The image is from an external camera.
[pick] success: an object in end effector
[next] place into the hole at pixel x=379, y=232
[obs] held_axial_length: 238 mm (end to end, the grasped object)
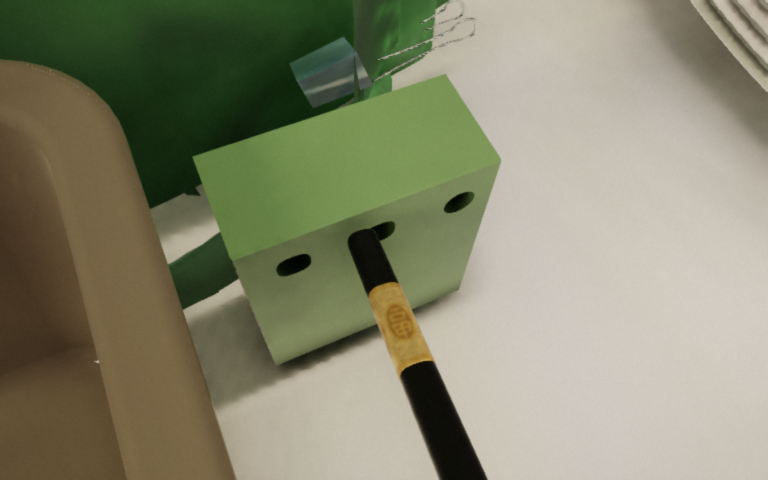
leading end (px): (361, 238)
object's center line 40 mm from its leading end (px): (424, 387)
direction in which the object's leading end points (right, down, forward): [-0.30, -0.65, 0.70]
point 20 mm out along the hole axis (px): (415, 304)
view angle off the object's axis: 45°
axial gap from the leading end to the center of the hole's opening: 4.1 mm
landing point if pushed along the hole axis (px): (354, 224)
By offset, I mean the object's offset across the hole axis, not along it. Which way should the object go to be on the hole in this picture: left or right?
right
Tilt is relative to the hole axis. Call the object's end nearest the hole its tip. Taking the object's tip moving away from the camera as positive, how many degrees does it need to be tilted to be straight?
-19°
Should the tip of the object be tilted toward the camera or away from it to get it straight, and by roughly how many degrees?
Toward the camera, 19°
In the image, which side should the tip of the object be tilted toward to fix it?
Left
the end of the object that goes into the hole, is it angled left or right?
right
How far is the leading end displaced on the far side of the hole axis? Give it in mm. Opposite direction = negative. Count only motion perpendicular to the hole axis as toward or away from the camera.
-9.8
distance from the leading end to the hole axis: 10.7 mm
